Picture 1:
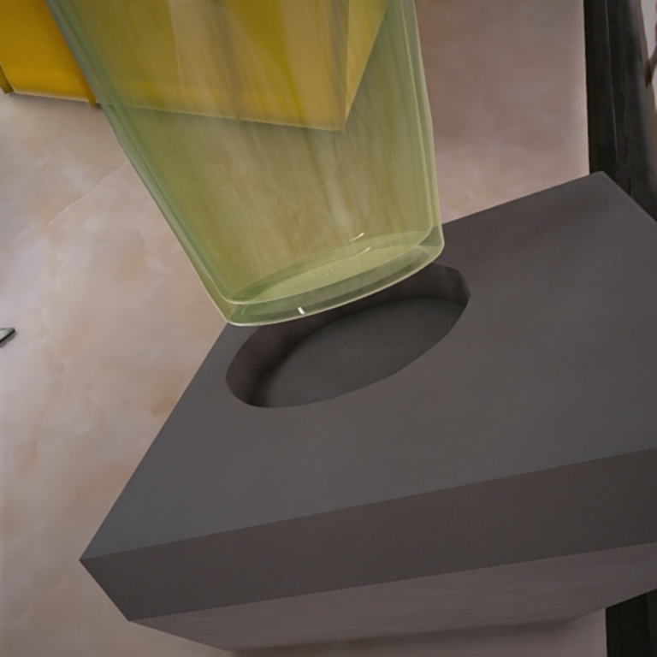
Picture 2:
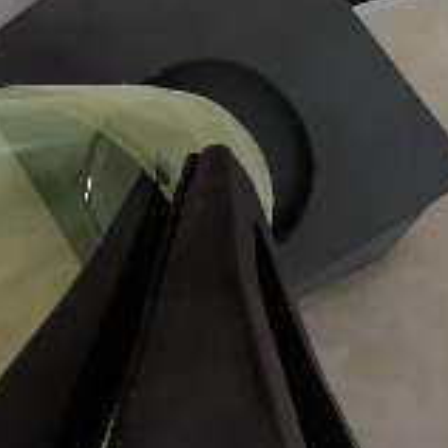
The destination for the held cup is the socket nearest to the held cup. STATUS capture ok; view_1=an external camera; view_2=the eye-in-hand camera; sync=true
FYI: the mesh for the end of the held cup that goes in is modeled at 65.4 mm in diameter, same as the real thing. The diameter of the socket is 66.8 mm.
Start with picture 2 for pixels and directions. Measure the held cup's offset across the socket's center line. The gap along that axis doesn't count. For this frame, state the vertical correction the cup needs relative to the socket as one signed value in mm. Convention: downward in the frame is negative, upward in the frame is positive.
+7.2 mm

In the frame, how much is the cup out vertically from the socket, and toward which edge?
7.2 mm, toward the bottom edge

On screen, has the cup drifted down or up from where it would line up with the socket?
Down

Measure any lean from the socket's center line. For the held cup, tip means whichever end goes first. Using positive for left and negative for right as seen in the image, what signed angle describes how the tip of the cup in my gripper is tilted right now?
-9°

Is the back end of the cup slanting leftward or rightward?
It slants leftward.

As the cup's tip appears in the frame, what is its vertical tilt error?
Tip tilted up

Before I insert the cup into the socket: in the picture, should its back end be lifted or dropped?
Lifted

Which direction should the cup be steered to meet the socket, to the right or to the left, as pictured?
It should be steered to the right.

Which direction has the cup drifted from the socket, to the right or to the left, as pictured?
It has drifted to the left.

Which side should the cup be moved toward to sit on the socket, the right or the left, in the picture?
right
